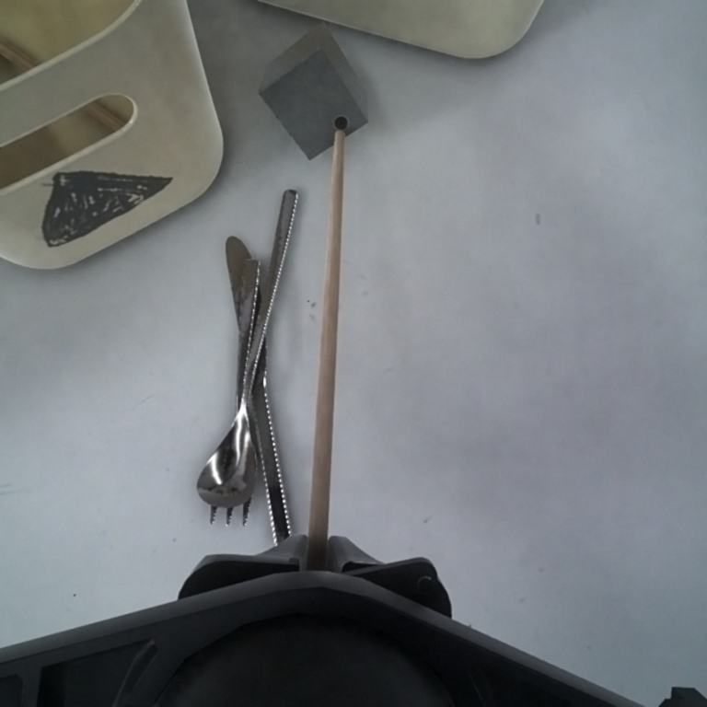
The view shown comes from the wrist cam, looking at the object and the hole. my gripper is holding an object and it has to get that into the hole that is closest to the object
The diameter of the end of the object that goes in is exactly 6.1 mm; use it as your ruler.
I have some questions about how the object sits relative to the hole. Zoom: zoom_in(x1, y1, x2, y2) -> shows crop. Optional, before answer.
zoom_in(280, 90, 380, 190)
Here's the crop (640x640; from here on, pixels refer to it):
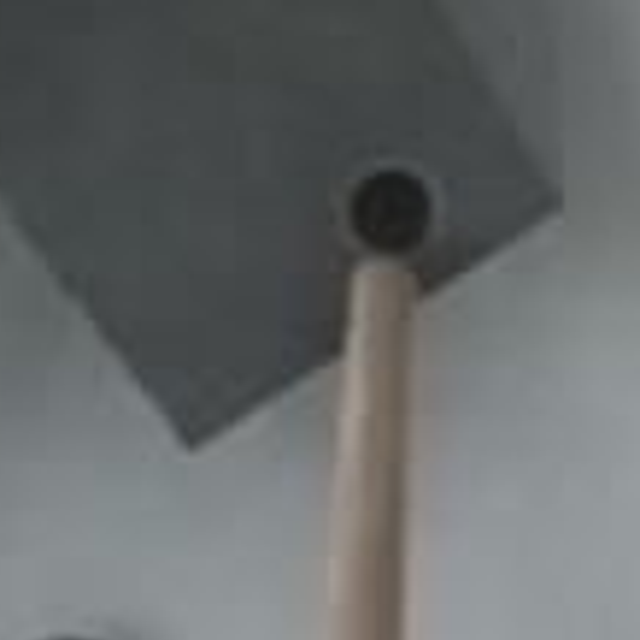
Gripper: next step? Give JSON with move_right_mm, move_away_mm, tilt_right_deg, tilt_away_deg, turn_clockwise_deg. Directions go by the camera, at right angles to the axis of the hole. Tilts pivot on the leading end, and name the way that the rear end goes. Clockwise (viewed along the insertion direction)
{"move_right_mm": 0.3, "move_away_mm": -4.0, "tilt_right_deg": 1, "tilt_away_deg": -13, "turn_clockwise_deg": 0}
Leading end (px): [385, 277]
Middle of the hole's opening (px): [391, 212]
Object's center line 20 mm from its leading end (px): [376, 439]
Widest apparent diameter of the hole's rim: 90 px
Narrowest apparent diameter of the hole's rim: 87 px
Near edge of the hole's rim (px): [393, 167]
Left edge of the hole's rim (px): [347, 210]
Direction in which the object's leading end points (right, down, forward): [0.03, -0.88, 0.47]
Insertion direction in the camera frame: [0.00, -0.75, 0.66]
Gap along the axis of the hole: 4 mm
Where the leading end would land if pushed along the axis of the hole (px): [386, 258]
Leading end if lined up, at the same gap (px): [390, 232]
